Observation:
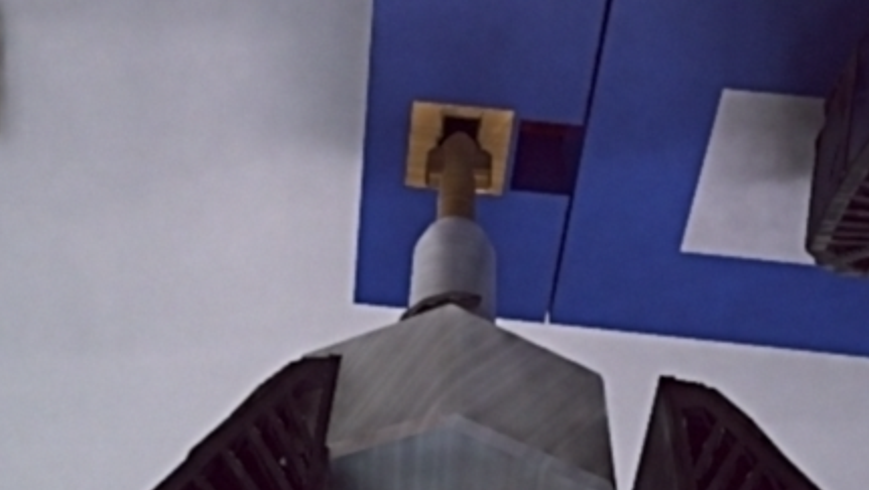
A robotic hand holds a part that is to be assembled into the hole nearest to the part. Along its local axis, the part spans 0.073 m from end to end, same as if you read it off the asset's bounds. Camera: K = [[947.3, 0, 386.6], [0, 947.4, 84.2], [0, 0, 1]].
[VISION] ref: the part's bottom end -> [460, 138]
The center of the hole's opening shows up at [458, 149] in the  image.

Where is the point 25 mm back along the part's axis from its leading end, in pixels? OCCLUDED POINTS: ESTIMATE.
[455, 237]
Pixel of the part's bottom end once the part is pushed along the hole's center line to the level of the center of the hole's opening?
[460, 130]
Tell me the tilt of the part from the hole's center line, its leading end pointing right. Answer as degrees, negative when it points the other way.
1
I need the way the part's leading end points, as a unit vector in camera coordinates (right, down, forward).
[0.09, -0.56, 0.83]
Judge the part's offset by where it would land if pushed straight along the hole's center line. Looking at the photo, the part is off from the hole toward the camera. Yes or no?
Yes
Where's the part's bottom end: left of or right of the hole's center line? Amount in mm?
right, 0.3 mm
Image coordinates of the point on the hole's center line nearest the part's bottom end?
[458, 157]
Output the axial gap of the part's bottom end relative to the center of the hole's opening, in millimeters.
2.7 mm
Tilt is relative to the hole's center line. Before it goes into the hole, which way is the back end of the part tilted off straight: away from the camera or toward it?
The back end is tilted 6° away from the camera.
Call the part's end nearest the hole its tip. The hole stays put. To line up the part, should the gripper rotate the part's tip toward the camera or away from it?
Rotate the tip 6° away from the camera.
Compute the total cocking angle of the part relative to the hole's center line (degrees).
6°
